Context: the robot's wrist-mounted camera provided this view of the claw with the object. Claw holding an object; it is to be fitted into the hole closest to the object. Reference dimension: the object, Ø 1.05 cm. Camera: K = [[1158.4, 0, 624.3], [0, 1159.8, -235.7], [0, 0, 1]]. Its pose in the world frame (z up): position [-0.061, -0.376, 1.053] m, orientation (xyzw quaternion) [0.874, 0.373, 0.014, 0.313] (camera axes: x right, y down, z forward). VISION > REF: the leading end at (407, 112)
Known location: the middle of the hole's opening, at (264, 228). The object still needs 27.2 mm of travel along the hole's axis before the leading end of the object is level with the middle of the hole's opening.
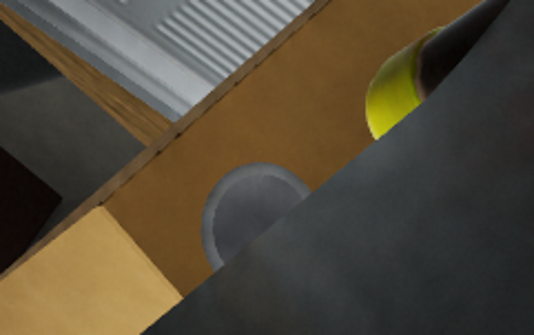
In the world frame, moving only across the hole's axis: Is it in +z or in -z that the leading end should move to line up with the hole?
+z
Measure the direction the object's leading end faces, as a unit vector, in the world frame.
[0.06, -0.99, -0.14]
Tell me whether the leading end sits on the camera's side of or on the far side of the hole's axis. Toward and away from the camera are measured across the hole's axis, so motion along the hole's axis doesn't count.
far side
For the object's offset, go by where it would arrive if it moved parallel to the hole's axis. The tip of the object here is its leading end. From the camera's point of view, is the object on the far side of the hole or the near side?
The far side
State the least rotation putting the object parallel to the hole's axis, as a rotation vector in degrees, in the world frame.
[-8, 0, -4]
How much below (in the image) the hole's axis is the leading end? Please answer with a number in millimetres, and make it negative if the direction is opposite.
-2.0
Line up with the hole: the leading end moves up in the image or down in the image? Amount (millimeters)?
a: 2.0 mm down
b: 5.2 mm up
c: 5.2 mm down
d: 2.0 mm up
a
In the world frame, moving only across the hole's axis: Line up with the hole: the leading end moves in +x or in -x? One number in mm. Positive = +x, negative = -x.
+0.9
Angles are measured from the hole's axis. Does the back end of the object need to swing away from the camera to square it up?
Yes
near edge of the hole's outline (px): (219, 257)
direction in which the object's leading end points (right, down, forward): [-0.58, 0.48, 0.66]
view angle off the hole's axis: 31.9 degrees
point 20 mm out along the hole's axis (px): (363, 164)
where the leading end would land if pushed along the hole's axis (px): (268, 203)
